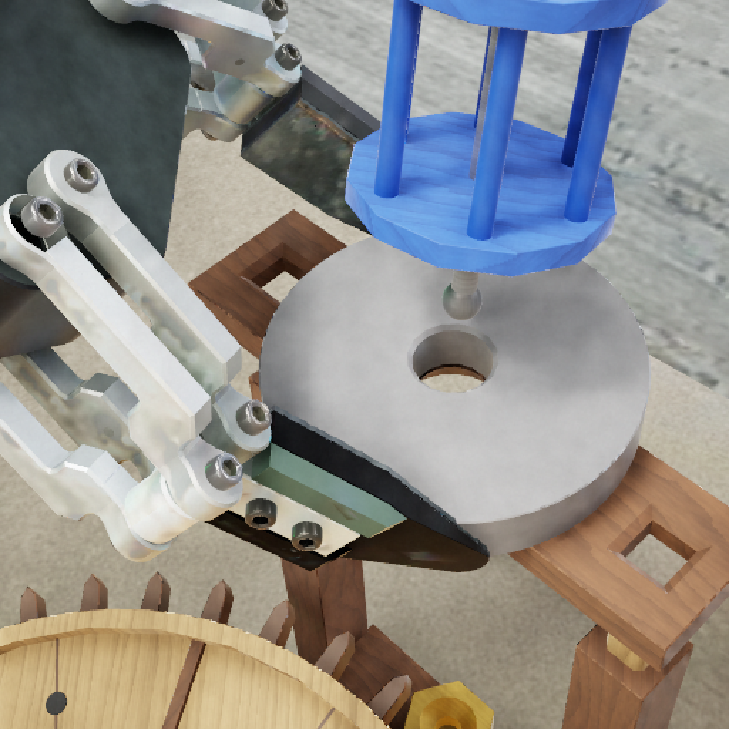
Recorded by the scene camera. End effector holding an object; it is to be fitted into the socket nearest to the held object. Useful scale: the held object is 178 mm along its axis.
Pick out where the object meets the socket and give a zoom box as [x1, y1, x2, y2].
[310, 160, 580, 430]
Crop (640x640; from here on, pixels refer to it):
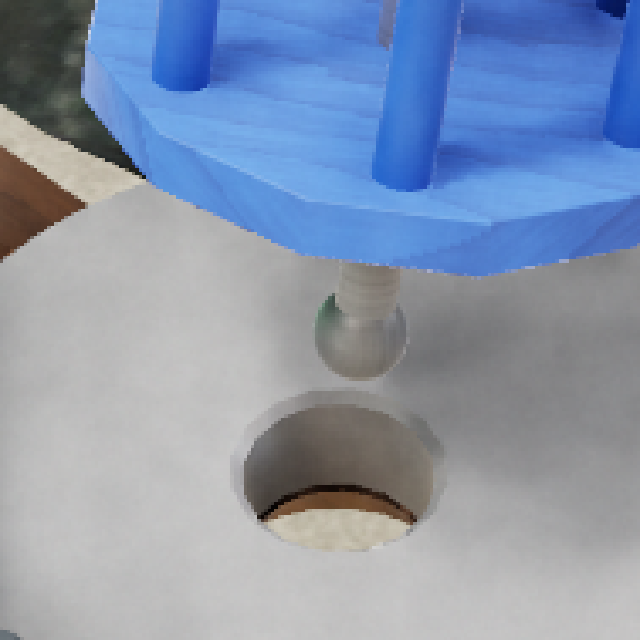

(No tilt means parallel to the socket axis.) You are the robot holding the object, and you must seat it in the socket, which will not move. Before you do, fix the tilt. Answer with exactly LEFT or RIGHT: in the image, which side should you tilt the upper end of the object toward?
LEFT
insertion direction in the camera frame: [0.04, 0.64, 0.76]
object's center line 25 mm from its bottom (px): [396, 117]
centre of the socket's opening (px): [338, 470]

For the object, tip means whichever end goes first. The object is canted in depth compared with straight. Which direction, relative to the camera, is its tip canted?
Toward the camera
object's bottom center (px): [354, 371]

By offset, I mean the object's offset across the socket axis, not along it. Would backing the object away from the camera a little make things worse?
Yes

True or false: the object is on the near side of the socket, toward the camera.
False
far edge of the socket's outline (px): [340, 395]
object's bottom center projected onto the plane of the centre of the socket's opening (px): [352, 459]
